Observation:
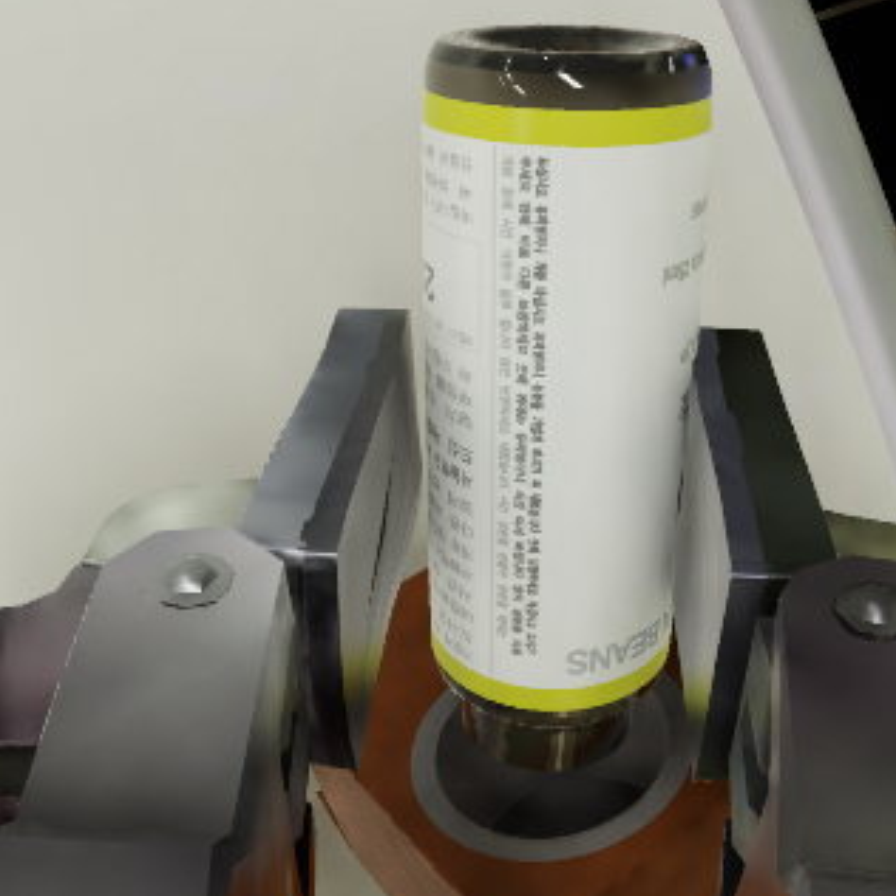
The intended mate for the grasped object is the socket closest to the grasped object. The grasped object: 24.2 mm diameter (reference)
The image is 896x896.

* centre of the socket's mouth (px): (551, 743)
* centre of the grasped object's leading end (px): (547, 713)
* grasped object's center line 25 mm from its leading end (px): (555, 517)
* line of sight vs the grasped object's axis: 49°
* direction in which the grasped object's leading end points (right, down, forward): [-0.01, 0.95, 0.33]
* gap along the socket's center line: 5 mm
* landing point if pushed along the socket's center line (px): (555, 744)
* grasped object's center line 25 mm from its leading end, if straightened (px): (503, 540)
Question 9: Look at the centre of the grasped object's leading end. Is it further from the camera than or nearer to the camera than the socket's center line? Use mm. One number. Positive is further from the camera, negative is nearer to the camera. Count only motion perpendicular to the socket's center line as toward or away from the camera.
0
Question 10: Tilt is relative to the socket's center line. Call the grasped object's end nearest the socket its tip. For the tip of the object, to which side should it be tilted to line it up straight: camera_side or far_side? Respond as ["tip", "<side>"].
["tip", "far_side"]
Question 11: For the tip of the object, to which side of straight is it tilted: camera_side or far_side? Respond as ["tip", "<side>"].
["tip", "camera_side"]
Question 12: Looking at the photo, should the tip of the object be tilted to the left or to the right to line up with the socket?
To the right.
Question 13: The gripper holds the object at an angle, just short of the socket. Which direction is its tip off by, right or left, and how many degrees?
Left, 12 degrees
